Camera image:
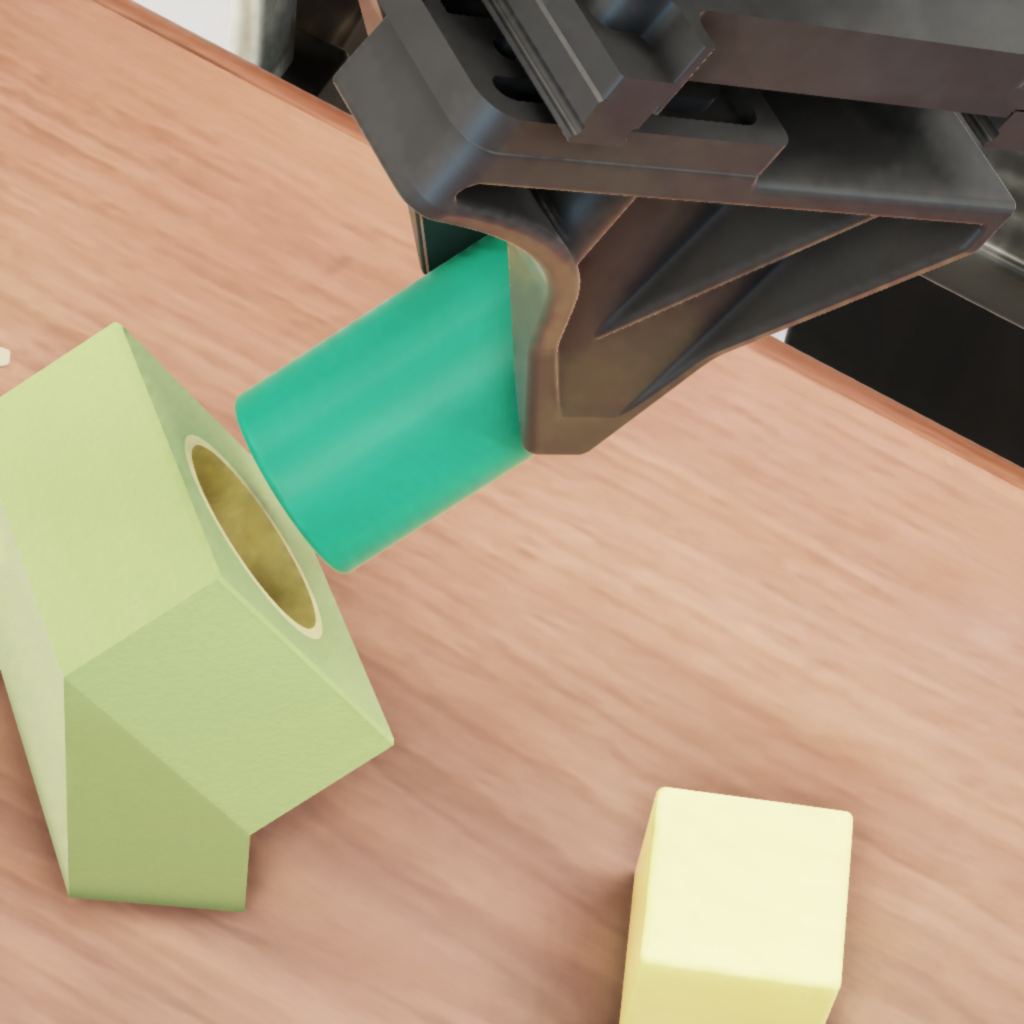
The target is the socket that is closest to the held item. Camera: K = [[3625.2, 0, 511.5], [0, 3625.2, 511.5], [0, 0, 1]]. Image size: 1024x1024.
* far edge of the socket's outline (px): (272, 524)
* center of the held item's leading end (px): (289, 487)
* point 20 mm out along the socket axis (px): (371, 461)
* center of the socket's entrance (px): (254, 536)
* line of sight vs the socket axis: 78 deg
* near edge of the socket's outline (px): (235, 549)
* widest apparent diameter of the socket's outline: 217 px
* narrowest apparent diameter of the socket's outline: 45 px
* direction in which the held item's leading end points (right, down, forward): [-0.85, 0.52, 0.12]
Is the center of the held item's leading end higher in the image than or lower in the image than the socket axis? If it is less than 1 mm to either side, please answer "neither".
higher
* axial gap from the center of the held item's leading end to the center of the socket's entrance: 0.0077 m
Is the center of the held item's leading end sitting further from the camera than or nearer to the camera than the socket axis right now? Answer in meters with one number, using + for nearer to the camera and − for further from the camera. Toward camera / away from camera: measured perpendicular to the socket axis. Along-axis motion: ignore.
-0.0020
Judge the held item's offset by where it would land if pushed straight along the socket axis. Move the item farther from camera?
No
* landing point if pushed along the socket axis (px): (244, 515)
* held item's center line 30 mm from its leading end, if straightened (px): (465, 374)
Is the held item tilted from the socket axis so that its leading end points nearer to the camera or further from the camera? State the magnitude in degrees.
nearer, 1 deg
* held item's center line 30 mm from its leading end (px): (467, 376)
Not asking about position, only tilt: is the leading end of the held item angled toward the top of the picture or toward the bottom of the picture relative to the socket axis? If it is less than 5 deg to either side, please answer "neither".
neither
